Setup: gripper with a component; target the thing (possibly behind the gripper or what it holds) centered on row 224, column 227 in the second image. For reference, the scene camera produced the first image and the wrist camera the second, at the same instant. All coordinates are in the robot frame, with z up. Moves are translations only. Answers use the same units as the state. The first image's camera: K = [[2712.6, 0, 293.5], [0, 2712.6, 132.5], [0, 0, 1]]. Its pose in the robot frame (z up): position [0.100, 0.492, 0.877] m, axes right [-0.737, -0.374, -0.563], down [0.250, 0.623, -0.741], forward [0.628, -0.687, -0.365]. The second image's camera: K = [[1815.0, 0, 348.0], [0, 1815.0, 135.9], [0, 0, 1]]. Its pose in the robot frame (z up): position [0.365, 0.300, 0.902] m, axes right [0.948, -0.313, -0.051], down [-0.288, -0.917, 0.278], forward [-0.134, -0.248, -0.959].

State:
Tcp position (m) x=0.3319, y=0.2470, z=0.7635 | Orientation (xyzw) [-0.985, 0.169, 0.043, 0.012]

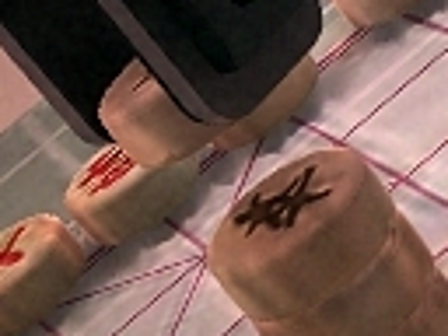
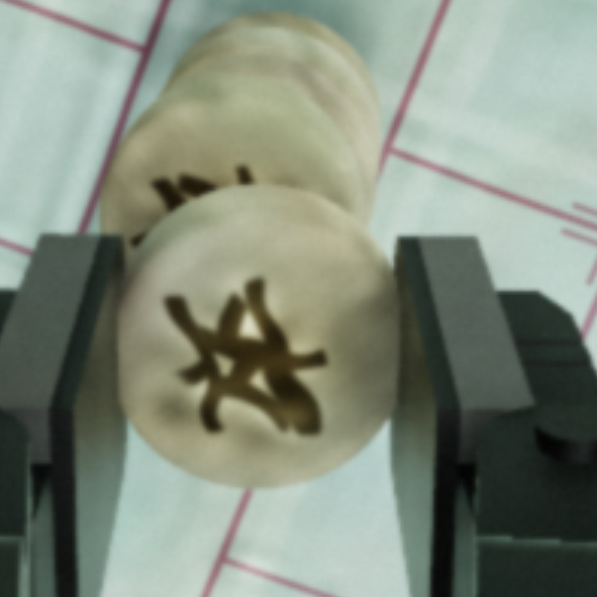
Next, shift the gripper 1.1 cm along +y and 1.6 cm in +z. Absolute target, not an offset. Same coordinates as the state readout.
x=0.3319, y=0.2580, z=0.7795
